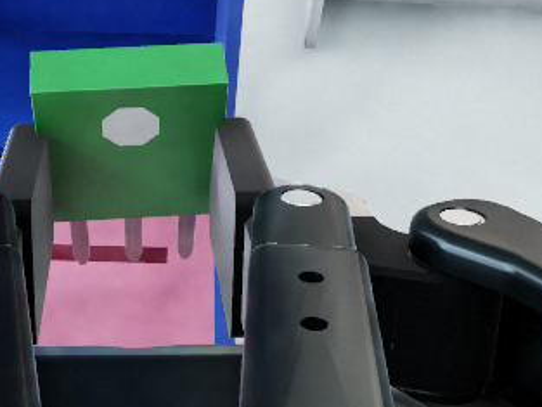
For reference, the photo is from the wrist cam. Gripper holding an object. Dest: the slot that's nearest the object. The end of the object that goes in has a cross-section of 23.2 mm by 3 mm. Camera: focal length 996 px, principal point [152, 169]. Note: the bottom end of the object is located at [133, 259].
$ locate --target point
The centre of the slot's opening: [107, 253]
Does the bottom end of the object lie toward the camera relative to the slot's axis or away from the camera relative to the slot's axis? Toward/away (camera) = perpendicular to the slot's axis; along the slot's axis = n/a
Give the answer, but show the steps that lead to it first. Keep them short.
Leading end at [133, 259], slot at [107, 253]
Gap along the axis ≈ 8.0 mm
Pushed straight in, it lands at [134, 281]
Its miss has a component of 28.8 px toward the camera
Scale that way ≈ 4.15 px/mm
Offset = 28.8 / 4.15 = 6.9 mm
Answer: Toward
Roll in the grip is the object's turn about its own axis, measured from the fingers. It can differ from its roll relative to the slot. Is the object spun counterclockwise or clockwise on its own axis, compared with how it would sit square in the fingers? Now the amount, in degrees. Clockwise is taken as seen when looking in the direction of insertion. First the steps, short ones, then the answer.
Across its leading end, its midline runs from [78, 262] to [189, 256]
Square in the fingers, that would run from [78, 260] to [189, 258]
So it's rolled about 3° counterclockwise
Answer: Counterclockwise, 3°
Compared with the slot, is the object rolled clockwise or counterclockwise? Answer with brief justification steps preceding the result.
Across its leading end, its midline runs from [78, 262] to [189, 256]
Matched to the slot, that would run from [78, 258] to [189, 261]
So it's rolled about 6° counterclockwise
Answer: Counterclockwise
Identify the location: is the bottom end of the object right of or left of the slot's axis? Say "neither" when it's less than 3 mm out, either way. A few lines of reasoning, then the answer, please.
Leading end at [133, 259], slot at [107, 253]
Gap along the axis ≈ 8.0 mm
Pushed straight in, it lands at [134, 281]
Its miss has a component of 25.8 px right
Scale that way ≈ 4.9 px/mm
Offset = 25.8 / 4.9 = 5.3 mm
Answer: Right
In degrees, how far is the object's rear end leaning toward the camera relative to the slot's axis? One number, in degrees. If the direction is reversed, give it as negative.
0
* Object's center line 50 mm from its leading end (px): [128, 84]
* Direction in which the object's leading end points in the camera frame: [0.00, 0.62, 0.78]
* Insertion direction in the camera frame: [0.00, 0.62, 0.79]
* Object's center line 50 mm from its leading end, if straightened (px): [129, 85]
